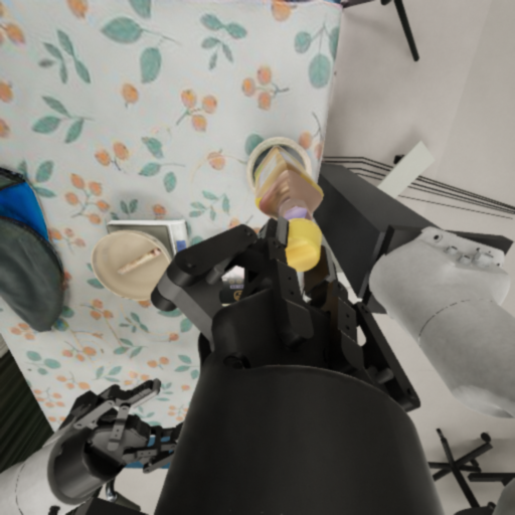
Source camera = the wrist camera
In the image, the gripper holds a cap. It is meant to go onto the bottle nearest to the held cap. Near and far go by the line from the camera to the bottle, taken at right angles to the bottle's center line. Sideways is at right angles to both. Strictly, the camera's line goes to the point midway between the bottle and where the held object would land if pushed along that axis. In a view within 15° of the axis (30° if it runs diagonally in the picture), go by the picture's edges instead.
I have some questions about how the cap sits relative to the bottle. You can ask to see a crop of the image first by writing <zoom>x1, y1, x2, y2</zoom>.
<zoom>230, 170, 340, 280</zoom>
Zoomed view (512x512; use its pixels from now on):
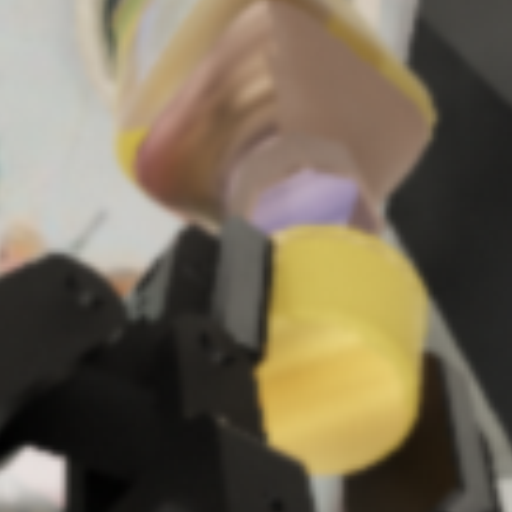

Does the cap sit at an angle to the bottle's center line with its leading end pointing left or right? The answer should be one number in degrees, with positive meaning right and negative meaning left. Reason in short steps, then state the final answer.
Leading end at [322, 313]
20 mm back along its center line: [311, 393]
If it were straight, that would be at [341, 370]
The difference has a component of 36.9 px left
At about 7.02 px/mm, that's 36.9 / 7.02 = 5.3 mm
Its back end leans asin(5.3 / 20) = 15° that way, so its leading end points right
Final answer: 15

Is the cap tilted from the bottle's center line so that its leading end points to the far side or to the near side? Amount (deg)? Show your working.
Leading end at [322, 313]
20 mm back along its center line: [311, 393]
If it were straight, that would be at [341, 370]
The difference has a component of 13.4 px to the far side
At about 6.09 px/mm, that's 13.4 / 6.09 = 2.2 mm
Its back end leans asin(2.2 / 20) = 6° that way, so its leading end points to the near side
Final answer: near side, 6°

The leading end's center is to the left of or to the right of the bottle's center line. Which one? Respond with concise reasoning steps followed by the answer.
Leading end at [322, 313], bottle at [310, 233]
Gap along the axis ≈ 35.0 mm
Pushed straight on, it lands at [294, 233]
Its miss has a component of 15.2 px left
Scale that way ≈ 5.61 px/mm
Offset = 15.2 / 5.61 = 2.7 mm
Final answer: left
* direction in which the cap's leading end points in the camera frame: [0.19, -0.64, 0.75]
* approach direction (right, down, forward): [-0.01, -0.48, 0.88]
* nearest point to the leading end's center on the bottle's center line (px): [340, 312]
